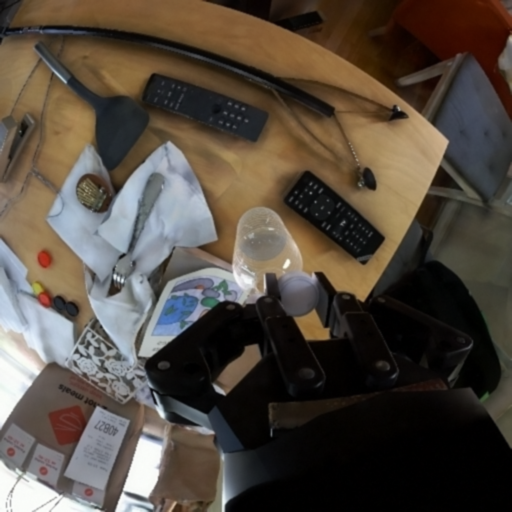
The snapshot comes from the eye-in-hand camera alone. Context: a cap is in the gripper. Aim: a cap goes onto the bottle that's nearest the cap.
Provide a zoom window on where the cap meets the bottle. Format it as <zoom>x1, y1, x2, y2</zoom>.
<zoom>240, 210, 350, 320</zoom>
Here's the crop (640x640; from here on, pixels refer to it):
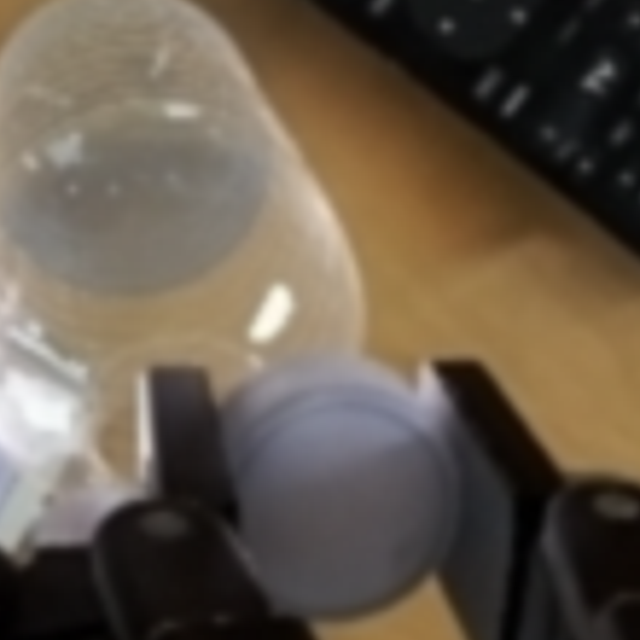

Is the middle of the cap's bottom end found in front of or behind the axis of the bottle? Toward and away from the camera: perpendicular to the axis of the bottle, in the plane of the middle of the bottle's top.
In front

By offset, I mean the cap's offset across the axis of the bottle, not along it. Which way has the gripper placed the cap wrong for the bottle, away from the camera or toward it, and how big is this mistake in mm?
Toward the camera, 4.1 mm.

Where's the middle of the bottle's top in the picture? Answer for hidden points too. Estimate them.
[180, 433]

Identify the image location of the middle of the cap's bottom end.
[318, 474]

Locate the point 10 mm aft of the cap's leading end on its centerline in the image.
[334, 506]

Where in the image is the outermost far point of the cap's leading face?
[347, 585]

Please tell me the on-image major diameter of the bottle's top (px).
213

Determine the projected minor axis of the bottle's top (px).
190

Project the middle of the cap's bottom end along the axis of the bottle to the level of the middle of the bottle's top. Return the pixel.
[282, 374]

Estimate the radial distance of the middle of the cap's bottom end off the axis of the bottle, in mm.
15.2

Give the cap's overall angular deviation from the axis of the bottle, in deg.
7.9
